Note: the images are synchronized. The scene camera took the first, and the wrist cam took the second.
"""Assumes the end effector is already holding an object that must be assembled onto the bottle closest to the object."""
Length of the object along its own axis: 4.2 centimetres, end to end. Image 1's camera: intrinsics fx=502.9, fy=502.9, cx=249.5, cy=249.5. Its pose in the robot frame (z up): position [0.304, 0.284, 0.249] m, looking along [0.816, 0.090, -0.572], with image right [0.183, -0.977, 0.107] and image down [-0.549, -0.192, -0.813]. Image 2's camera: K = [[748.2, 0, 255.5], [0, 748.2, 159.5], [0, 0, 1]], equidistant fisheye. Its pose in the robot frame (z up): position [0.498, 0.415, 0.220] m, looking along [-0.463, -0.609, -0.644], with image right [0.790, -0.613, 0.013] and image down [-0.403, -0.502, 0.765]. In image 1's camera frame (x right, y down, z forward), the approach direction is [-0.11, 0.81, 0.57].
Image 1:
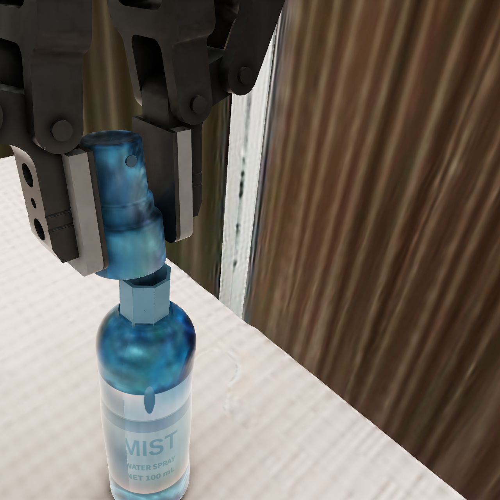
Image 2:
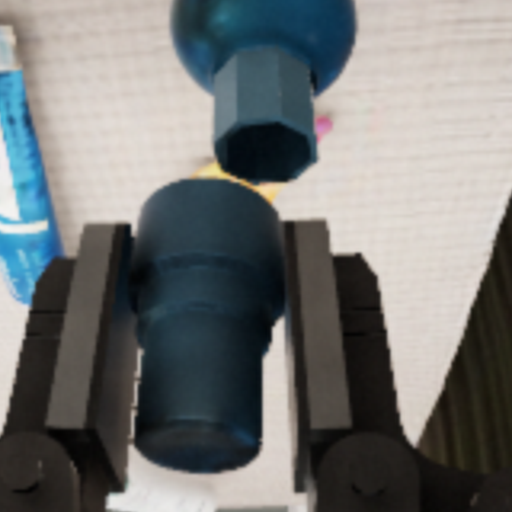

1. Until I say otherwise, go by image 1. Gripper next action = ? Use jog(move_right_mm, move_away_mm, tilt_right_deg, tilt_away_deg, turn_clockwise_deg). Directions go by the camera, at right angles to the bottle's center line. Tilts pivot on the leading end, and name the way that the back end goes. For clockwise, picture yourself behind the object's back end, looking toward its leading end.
jog(5.7, 9.3, 3, -7, 0)
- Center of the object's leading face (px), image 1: (127, 261)
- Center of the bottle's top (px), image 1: (145, 271)
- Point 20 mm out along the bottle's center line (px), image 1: (144, 224)
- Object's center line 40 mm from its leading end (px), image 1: (115, 142)
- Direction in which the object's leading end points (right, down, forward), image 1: [-0.03, 0.87, 0.49]
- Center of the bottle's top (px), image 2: (266, 152)
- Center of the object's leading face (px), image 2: (210, 225)
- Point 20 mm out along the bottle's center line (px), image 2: (269, 249)
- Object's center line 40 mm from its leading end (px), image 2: (205, 442)
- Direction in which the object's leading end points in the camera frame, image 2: [-0.02, -0.68, 0.74]
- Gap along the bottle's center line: 11.7 mm
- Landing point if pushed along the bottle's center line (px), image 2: (212, 172)
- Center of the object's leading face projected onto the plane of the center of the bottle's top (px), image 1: (129, 289)
